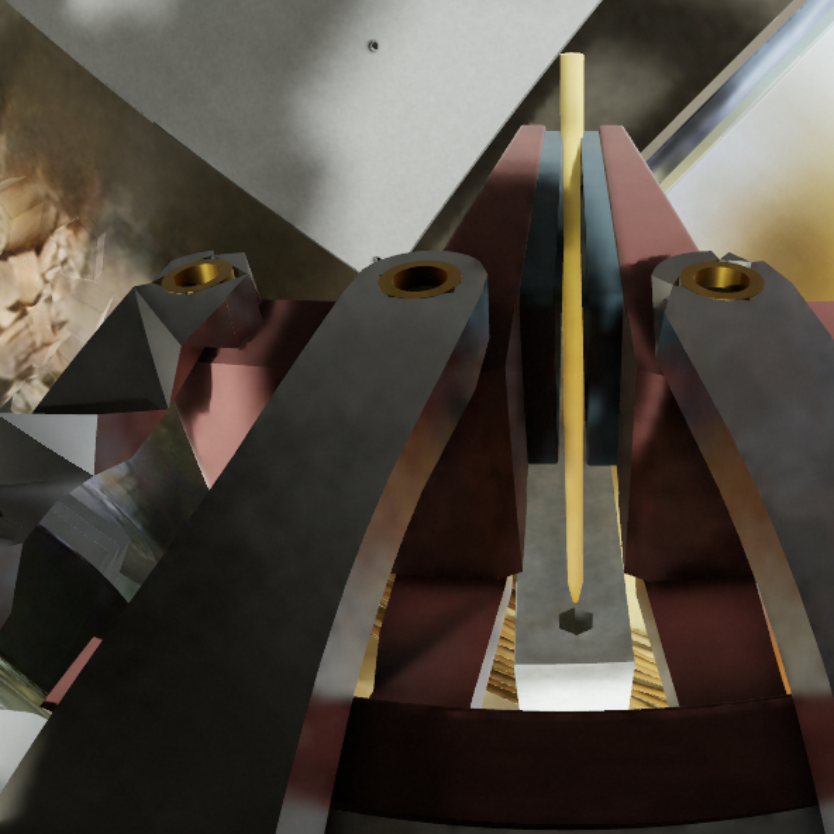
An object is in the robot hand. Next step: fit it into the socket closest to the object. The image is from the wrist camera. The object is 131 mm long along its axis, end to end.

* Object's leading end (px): (575, 600)
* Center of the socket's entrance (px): (576, 620)
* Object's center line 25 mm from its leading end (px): (574, 539)
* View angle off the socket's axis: 34 degrees
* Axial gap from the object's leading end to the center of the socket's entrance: 2.4 mm
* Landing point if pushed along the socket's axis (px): (575, 605)
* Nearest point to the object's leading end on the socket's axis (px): (576, 615)
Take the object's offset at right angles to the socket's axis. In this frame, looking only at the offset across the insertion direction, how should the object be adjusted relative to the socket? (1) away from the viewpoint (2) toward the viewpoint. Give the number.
2
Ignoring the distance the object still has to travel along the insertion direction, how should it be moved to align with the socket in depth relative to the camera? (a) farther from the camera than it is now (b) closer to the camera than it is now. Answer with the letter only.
b
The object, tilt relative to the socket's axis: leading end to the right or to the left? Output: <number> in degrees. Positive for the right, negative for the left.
1
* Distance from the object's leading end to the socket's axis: 5.0 mm
